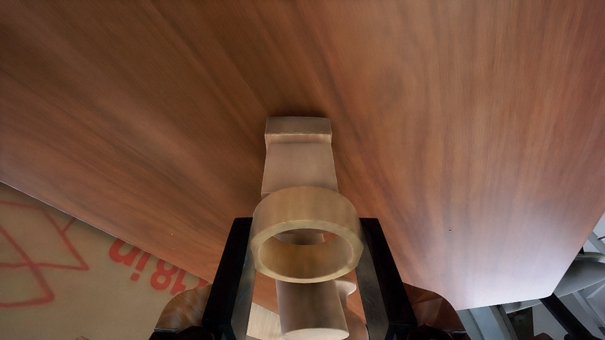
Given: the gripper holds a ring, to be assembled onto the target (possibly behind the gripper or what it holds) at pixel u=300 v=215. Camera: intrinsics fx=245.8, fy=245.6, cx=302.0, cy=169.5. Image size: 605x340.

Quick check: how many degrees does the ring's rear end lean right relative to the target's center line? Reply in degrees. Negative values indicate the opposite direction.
0
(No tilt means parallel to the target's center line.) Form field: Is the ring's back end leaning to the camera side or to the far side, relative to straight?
The back end leans 4° to the camera side.
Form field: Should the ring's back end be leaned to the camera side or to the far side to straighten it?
The back end should be leaned 4° to the far side.
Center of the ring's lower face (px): x=304, y=221
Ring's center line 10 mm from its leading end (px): x=305, y=243
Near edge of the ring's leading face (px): x=304, y=184
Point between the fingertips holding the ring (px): x=305, y=233
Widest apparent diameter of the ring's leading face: 104 px
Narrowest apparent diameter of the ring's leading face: 65 px
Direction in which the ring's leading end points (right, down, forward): [-0.01, -0.66, 0.76]
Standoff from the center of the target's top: 2.5 mm
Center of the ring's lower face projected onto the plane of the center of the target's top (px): x=304, y=215
